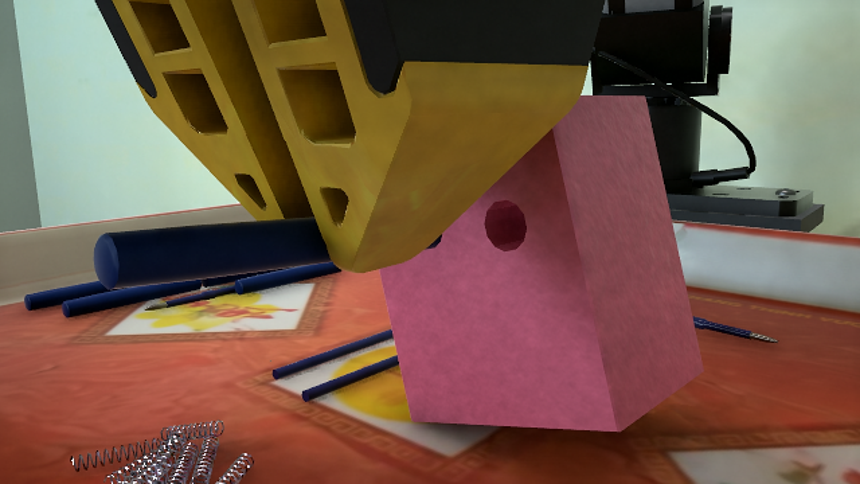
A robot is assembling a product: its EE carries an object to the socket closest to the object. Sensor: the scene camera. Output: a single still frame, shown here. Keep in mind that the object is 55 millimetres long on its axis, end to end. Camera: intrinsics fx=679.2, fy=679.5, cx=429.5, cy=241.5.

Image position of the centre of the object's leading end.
(430, 229)
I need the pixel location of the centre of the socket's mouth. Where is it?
(505, 225)
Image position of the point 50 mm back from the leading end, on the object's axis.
(145, 257)
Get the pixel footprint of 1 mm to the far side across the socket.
4.0
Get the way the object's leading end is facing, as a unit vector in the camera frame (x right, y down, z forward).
[0.68, -0.08, 0.73]
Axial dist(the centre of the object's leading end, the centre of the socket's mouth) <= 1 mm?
no
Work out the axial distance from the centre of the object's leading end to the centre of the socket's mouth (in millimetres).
24 mm
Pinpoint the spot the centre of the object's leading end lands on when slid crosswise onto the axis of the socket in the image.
(422, 243)
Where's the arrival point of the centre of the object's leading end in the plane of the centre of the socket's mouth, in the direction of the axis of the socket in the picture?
(512, 212)
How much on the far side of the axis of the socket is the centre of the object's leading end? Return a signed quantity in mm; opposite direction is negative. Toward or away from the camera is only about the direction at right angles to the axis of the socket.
-3
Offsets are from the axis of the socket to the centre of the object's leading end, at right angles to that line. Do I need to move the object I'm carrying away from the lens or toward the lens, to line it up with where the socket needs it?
I need to move it away from the lens.
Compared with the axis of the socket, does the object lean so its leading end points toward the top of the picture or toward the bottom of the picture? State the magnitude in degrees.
down, 4°
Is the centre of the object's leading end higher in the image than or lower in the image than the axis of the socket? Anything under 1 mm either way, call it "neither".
higher
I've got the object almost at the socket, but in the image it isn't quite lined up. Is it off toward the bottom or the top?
top
